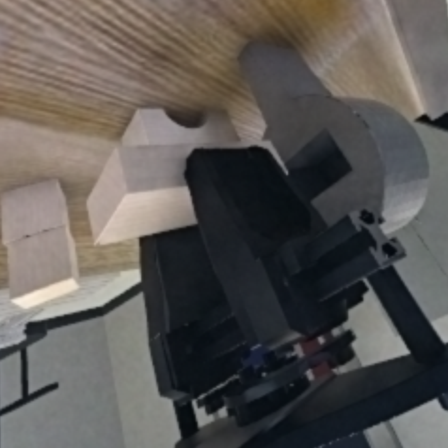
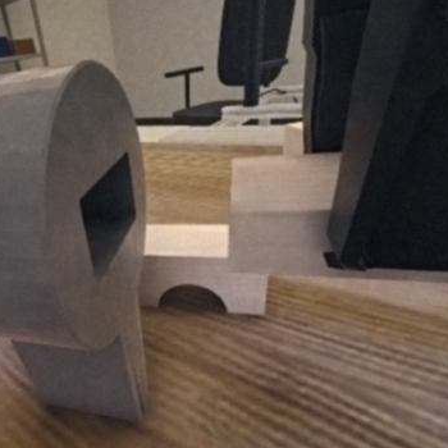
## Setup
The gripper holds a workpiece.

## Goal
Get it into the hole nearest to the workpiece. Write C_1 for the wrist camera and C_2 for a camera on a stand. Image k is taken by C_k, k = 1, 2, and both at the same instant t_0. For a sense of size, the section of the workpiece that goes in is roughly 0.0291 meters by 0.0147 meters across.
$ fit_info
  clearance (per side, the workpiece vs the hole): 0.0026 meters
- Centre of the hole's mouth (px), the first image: (311,170)
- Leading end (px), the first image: (258,177)
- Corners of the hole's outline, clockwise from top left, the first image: (276,170), (325,127), (353,169), (297,210)
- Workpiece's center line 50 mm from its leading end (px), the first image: (137,194)
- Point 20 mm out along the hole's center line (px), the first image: (279,174)
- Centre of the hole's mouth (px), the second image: (114,210)
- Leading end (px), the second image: (229,209)
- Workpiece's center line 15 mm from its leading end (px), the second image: (303,209)
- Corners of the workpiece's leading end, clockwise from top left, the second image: (231,157), (230,209), (227,273), (228,210)
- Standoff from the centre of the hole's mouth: 26.4 mm
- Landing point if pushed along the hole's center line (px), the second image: (120,210)
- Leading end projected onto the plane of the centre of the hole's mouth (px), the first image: (302,171)

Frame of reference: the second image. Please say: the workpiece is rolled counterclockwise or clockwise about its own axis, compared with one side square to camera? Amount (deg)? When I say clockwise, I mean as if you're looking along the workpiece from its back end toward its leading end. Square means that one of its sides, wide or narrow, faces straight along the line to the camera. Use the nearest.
Counterclockwise, 27°

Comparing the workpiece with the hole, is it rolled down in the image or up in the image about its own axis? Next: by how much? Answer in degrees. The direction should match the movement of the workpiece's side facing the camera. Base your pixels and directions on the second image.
Down, 3°

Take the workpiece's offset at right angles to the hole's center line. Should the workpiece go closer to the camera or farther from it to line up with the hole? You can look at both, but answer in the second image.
Closer
